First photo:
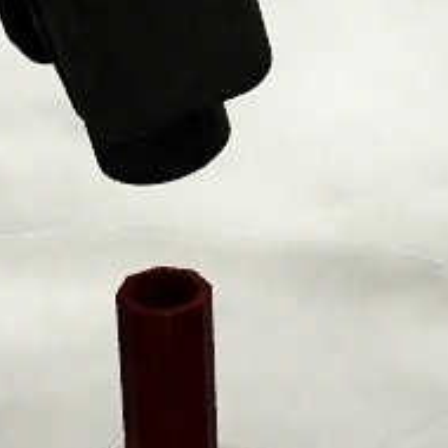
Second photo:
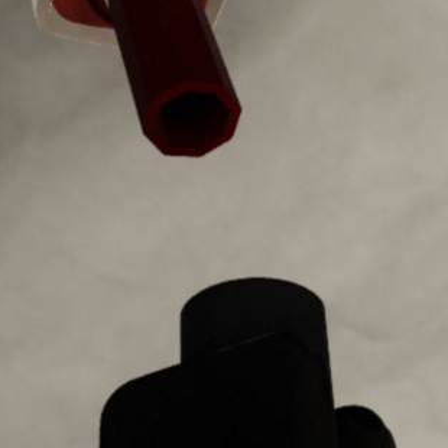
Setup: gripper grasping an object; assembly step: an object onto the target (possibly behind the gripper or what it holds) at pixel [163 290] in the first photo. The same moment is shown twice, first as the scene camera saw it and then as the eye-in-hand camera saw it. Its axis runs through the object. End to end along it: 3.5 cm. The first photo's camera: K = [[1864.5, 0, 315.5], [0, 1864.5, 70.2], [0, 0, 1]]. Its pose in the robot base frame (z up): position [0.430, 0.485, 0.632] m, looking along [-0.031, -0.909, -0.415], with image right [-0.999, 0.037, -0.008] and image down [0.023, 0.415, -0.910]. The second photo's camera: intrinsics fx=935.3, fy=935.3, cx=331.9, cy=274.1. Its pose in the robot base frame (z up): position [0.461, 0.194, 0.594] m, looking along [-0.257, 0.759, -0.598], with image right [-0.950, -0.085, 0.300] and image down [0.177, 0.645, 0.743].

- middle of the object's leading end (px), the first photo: [164, 144]
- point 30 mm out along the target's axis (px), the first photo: [153, 84]
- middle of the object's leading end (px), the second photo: [253, 314]
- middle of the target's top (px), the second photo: [192, 120]
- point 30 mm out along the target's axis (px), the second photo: [251, 301]
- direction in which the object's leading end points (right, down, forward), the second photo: [-0.09, -0.85, 0.53]
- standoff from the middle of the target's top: 25.6 mm
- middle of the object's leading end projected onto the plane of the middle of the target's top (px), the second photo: [205, 166]
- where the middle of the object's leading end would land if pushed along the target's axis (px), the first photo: [172, 323]
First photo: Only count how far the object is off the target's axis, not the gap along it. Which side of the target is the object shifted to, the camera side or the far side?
The camera side, 8.2 mm.
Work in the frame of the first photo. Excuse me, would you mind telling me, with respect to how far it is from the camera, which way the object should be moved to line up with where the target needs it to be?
Farther from the camera
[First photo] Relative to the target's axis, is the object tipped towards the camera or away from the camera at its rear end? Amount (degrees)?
7 degrees towards
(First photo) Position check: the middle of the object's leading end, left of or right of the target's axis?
right
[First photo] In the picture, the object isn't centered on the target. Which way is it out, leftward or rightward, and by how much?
Rightward, 1.0 mm
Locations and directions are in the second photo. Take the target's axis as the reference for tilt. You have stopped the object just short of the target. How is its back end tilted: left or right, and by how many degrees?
Left, 13°
